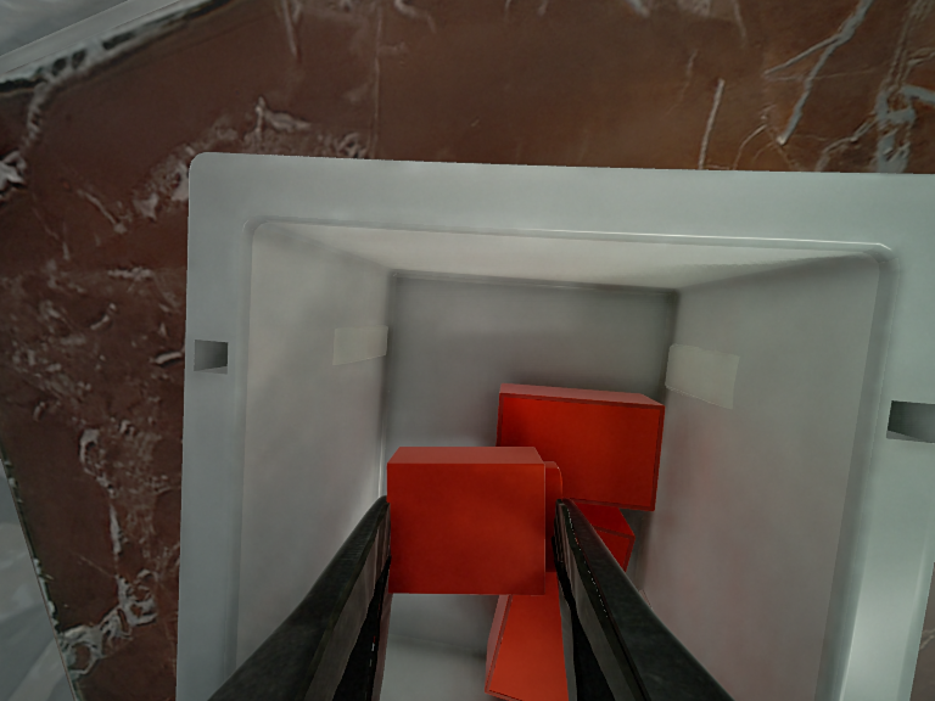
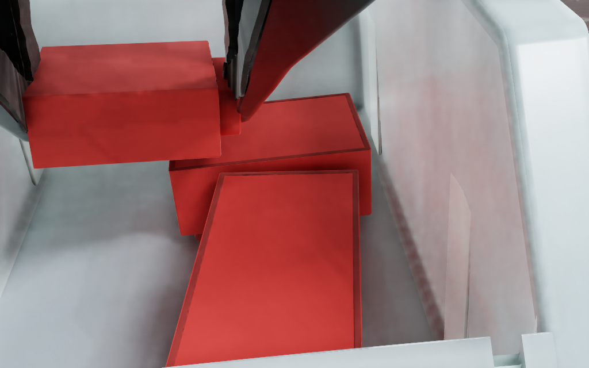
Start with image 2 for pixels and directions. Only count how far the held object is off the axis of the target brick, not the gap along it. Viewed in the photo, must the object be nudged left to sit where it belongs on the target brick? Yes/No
No
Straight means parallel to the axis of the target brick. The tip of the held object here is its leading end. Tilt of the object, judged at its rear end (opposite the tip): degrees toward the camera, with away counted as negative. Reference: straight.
-3°
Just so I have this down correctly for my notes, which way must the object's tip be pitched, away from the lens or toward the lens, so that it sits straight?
Away
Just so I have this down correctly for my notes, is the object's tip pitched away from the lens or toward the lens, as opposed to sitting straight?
Toward
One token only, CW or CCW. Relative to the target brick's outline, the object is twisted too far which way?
CCW
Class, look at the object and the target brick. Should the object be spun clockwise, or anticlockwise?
clockwise
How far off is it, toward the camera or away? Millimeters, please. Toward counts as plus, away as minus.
+11.9 mm
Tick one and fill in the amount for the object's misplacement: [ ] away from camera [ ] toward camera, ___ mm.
Toward camera, 11.9 mm
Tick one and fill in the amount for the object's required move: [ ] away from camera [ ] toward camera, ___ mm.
Away from camera, 11.9 mm
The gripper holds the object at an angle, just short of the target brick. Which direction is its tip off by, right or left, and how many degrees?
Left, 5 degrees
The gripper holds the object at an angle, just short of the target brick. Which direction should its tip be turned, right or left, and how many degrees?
Right, 5 degrees
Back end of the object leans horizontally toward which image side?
Right
